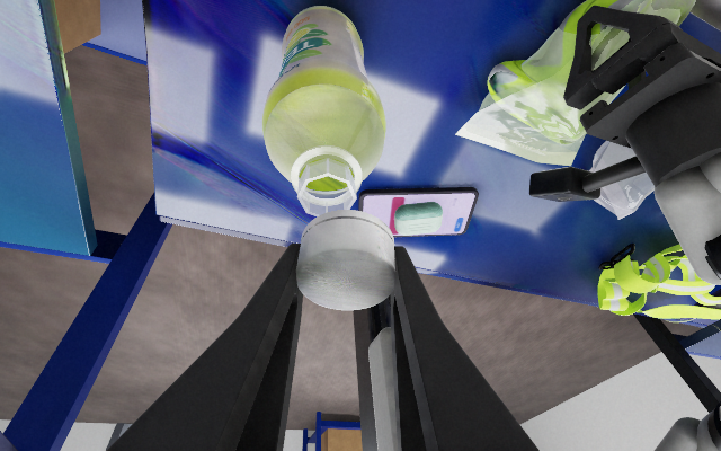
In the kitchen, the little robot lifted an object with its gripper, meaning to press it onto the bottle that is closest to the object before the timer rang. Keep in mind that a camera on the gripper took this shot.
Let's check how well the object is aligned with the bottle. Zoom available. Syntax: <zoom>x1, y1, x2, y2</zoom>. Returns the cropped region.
<zoom>220, 100, 420, 300</zoom>
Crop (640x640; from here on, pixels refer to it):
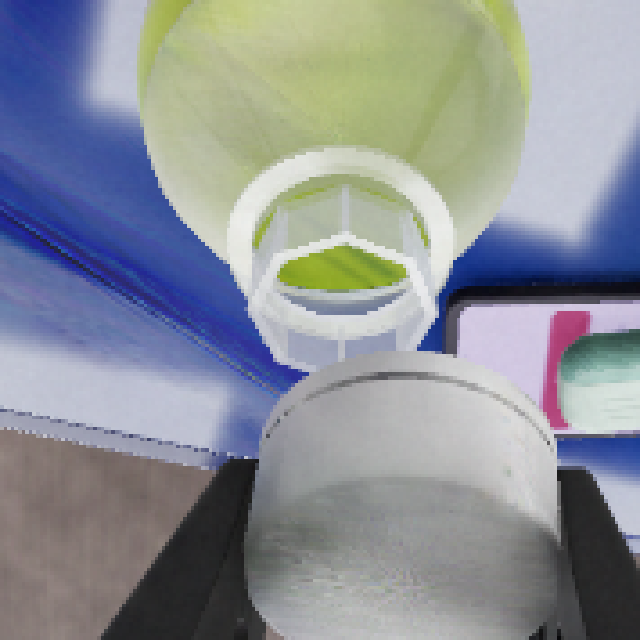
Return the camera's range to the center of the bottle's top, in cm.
14.0 cm
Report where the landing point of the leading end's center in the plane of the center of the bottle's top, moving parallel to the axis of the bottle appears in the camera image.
(396, 271)
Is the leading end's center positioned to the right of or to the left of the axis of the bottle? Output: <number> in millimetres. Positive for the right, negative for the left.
7
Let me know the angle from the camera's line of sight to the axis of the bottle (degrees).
38°
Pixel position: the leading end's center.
(408, 463)
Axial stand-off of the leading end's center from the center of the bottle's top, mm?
34 mm
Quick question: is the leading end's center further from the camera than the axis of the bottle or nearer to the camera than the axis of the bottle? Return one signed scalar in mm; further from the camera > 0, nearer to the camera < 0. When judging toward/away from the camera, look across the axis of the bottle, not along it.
-6
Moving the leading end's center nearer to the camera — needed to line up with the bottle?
No
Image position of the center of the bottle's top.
(342, 312)
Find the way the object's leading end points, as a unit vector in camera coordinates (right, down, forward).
[0.00, -0.68, 0.73]
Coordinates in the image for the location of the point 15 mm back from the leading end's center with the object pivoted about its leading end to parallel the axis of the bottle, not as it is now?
(416, 579)
